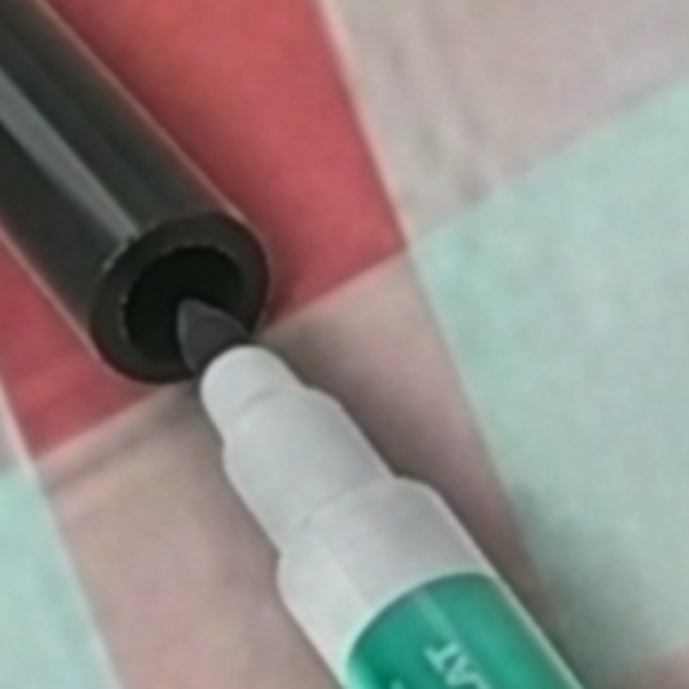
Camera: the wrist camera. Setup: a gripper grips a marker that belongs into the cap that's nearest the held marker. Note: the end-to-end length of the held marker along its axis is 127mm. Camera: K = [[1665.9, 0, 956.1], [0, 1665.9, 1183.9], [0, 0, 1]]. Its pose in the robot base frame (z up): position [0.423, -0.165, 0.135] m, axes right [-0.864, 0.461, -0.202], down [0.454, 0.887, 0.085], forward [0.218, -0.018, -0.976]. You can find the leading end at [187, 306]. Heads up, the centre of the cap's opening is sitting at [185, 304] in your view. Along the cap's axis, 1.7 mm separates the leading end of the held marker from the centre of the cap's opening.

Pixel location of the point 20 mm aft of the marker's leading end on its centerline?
[319, 490]
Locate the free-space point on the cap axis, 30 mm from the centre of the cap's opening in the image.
[414, 572]
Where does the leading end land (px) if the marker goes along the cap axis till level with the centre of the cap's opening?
[174, 292]
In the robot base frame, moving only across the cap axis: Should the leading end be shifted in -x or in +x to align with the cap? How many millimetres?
0.4 mm +x
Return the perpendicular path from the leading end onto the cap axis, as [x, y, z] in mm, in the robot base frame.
[0.4, 0.1, -1.7]
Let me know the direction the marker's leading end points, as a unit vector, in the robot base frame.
[0.17, -0.98, -0.08]
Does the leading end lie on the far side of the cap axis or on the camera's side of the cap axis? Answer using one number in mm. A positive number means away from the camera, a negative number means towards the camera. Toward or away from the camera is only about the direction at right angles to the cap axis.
-1.8
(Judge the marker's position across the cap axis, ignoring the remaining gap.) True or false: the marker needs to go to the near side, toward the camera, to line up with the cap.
False
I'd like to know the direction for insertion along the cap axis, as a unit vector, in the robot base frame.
[0.23, -0.97, 0.00]
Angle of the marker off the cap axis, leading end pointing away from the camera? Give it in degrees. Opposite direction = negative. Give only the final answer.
4
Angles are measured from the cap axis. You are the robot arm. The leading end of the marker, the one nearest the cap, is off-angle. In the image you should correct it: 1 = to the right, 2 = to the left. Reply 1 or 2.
2
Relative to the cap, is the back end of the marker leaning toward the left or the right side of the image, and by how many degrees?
Toward the left side, 4 degrees
